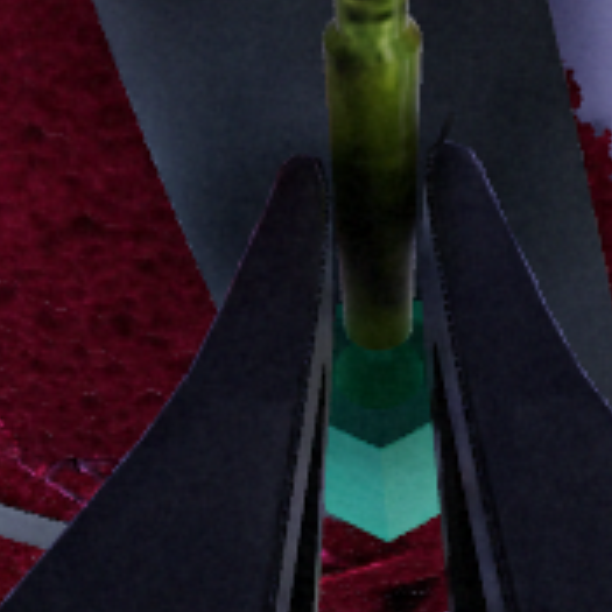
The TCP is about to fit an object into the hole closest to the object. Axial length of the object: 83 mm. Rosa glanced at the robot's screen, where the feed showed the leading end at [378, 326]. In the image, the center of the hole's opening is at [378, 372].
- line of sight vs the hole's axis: 24°
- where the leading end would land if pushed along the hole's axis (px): [378, 334]
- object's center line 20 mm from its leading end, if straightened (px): [372, 242]

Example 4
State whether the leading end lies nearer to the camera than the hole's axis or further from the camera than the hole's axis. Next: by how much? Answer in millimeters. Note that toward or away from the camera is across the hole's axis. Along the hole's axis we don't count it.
5.3 mm further

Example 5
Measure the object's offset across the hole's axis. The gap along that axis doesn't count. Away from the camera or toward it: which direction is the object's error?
Away from the camera.

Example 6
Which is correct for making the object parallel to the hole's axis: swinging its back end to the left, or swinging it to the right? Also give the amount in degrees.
1° left

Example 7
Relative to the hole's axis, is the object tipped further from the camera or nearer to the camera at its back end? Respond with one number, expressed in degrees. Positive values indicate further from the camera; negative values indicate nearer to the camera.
+6

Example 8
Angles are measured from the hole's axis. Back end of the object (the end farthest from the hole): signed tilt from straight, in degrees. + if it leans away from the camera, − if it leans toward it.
6°
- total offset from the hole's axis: 5.3 mm
